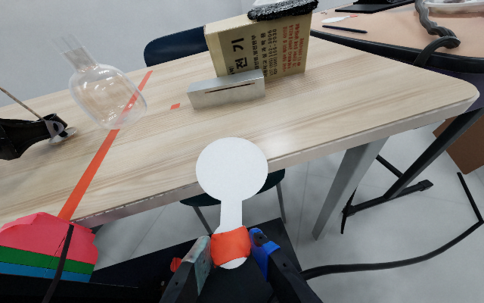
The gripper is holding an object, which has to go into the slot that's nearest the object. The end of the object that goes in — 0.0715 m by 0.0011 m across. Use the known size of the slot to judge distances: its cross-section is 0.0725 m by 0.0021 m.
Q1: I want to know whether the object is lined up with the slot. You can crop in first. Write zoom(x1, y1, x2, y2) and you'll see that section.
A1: zoom(110, 13, 400, 303)
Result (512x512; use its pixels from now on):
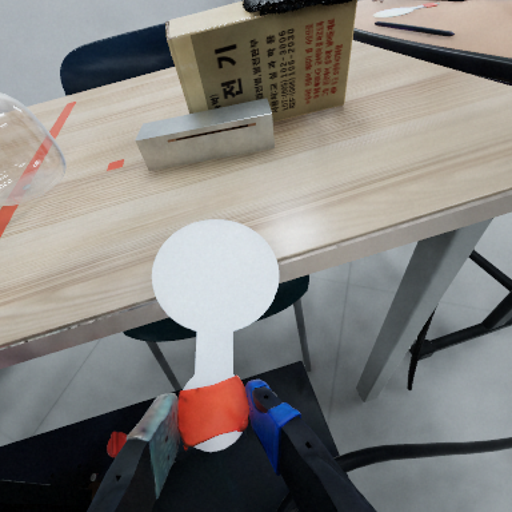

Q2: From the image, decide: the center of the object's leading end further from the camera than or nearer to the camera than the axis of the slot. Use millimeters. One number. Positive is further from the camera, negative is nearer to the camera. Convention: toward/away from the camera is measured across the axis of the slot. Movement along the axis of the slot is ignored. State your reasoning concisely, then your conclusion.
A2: Leading end at [217, 219], slot at [210, 132]
Gap along the axis ≈ 130.6 mm
Pushed straight in, it lands at [218, 131]
Its miss has a component of 2.1 px nearer to the camera
Scale that way ≈ 1.02 px/mm
Offset = 2.1 / 1.02 = 2.1 mm
Answer: -2.1

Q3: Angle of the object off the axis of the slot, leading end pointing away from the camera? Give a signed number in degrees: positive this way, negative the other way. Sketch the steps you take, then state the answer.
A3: If it were straight, the object would be seen about 41° from end-on
It's seen about 52° from end-on
Its back end leans 52 - 41 = 11° further from the camera, so its leading end points nearer to the camera
Answer: -11

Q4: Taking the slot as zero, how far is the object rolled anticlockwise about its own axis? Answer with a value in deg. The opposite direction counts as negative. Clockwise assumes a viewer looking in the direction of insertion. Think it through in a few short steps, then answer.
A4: Across its leading end, its midline runs from [201, 219] to [232, 220]
Matched to the slot, that would run from [202, 221] to [232, 217]
So it's rolled about 13° clockwise
Answer: -13
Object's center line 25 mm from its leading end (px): [216, 253]
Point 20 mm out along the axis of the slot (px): [210, 142]
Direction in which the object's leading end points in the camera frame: [-0.01, -0.84, 0.54]
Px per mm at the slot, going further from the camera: 1.0
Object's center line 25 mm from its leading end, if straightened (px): [216, 248]
